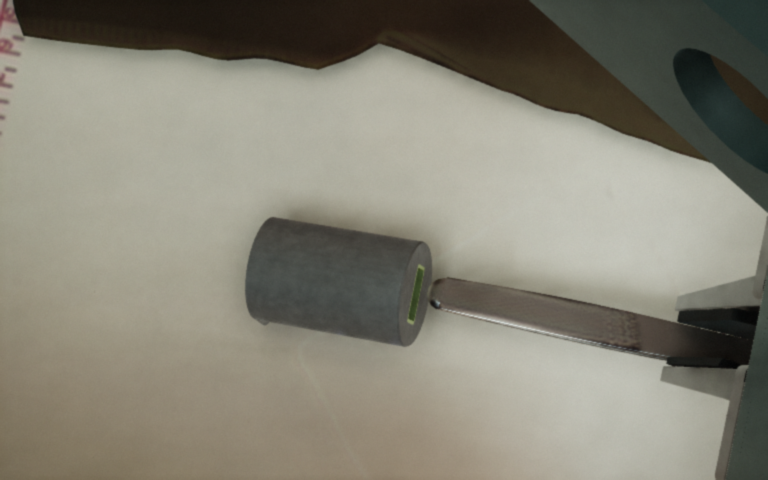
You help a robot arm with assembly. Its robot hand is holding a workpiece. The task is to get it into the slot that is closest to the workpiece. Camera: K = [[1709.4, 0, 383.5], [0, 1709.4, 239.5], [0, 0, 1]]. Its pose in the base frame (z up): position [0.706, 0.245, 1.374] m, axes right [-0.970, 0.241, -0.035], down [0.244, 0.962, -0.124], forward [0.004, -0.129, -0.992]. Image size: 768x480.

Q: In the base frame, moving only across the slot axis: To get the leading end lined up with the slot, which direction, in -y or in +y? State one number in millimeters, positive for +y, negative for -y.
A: 1
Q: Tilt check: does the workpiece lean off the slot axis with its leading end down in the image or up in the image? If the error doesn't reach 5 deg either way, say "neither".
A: neither
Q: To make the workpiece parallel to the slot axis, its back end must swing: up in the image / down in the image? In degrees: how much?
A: up, 1 deg
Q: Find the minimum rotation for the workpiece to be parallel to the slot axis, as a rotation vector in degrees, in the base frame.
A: [0, 0, 1]
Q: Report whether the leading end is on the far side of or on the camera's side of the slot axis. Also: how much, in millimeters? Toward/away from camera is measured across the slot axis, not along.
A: far side, 2 mm
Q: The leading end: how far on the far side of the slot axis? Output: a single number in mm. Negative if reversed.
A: 2
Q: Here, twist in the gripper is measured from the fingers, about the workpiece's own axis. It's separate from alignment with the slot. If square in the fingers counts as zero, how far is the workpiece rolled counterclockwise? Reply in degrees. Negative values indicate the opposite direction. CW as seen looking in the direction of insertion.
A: -9
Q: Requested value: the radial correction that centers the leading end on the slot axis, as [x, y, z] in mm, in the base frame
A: [1.1, 1.4, 1.8]
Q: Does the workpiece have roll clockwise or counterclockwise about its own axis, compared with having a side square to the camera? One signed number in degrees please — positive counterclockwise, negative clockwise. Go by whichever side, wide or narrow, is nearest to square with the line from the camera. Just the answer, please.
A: -13
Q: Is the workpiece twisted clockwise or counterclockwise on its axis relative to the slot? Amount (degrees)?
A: clockwise, 8 deg
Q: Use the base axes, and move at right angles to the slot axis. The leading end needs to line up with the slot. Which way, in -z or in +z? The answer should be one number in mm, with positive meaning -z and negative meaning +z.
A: -2
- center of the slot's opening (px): [416, 294]
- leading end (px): [427, 290]
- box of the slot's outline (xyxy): [407, 267, 424, 321]
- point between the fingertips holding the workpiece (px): [712, 348]
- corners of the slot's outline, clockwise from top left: [418, 267], [424, 270], [413, 321], [407, 318]
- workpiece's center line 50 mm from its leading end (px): [601, 324]
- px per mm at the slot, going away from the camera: 1.0
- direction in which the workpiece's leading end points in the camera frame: [-0.94, -0.17, 0.30]
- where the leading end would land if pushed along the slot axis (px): [418, 289]
